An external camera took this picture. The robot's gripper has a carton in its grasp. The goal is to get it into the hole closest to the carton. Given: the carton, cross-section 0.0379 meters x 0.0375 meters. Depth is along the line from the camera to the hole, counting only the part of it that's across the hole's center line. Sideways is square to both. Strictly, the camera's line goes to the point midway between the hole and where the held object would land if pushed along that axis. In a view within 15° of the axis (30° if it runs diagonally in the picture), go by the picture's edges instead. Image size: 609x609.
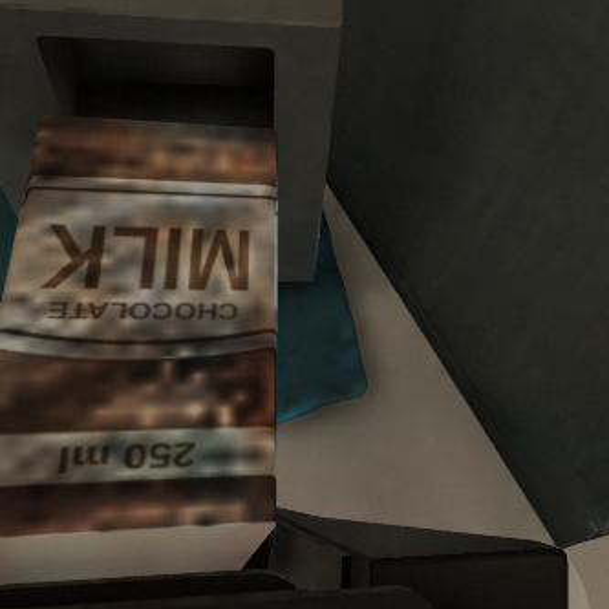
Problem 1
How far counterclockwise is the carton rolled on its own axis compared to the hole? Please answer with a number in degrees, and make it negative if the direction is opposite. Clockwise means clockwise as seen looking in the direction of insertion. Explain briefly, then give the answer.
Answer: Across its leading end, its midline runs from (45, 188) to (269, 198)
Matched to the hole, that would run from (46, 193) to (270, 193)
So it's rolled about 4° clockwise
So: -4
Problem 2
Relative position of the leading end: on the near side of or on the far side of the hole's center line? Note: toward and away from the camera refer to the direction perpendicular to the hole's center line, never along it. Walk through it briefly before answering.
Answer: Leading end at (161, 193), hole at (166, 96)
Gap along the axis ≈ 18.7 mm
Pushed straight in, it lands at (169, 103)
Its miss has a component of 6.9 px to the far side
Scale that way ≈ 2.57 px/mm
Offset = 6.9 / 2.57 = 2.7 mm
So: Far side
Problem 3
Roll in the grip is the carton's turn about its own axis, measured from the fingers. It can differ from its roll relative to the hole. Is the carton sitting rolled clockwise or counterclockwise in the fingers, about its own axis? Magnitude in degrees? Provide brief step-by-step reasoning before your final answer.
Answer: Across its leading end, its midline runs from (45, 188) to (269, 198)
Square in the fingers, that would run from (45, 187) to (269, 199)
So it's rolled about 1° counterclockwise
So: 1 deg counterclockwise
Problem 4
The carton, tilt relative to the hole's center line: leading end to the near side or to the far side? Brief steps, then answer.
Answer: If it were straight, the carton would be seen about 66° from end-on
It's seen about 50° from end-on
Its tail end leans 66 - 50 = 16° to the near side, so its leading end points to the far side
So: Far side
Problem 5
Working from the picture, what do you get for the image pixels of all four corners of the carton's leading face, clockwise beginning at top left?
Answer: (38, 114), (278, 129), (261, 258), (51, 253)
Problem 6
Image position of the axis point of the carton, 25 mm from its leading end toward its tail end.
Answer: (150, 308)
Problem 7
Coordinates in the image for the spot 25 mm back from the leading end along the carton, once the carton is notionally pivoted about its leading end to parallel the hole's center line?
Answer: (149, 326)
